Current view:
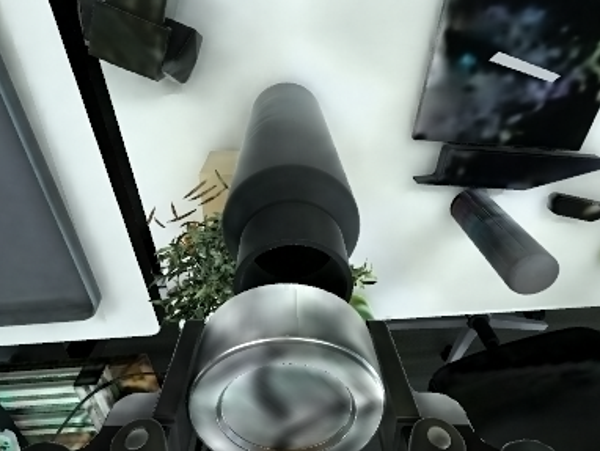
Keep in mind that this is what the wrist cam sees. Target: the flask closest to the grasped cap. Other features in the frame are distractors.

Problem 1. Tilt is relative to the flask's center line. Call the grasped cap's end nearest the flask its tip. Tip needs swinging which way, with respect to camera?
Toward the camera.
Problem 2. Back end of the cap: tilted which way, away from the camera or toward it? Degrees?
Toward the camera, 3°
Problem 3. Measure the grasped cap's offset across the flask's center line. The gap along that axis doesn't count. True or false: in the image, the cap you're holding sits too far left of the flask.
True
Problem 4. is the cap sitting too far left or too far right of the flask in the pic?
too far left
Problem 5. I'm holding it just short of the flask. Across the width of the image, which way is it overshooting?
To the left.
